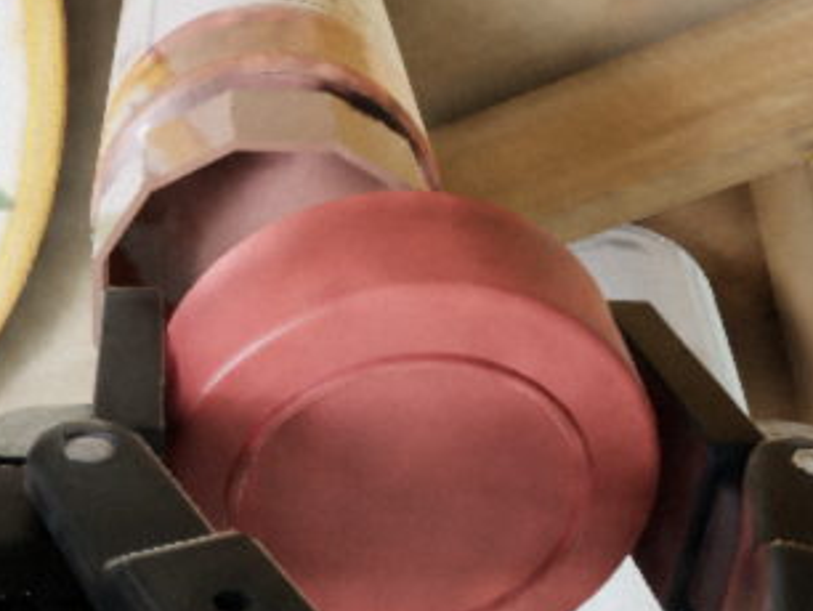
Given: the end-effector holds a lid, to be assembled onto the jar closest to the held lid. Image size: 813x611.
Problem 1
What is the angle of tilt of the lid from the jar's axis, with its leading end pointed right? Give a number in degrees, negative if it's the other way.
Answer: -1.1
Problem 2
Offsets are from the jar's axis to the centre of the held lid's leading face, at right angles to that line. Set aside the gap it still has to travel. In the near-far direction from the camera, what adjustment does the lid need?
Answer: Move it nearer the camera.
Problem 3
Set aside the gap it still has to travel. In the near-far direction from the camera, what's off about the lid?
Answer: It's too far from the camera.
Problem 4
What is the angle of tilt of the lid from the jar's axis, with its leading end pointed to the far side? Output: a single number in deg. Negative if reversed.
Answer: -0.4
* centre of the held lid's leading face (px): (381, 398)
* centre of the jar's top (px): (273, 307)
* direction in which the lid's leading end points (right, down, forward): [0.00, -0.55, 0.84]
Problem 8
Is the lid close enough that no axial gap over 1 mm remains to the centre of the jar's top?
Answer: no
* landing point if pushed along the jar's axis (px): (362, 311)
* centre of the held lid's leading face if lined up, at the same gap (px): (282, 394)
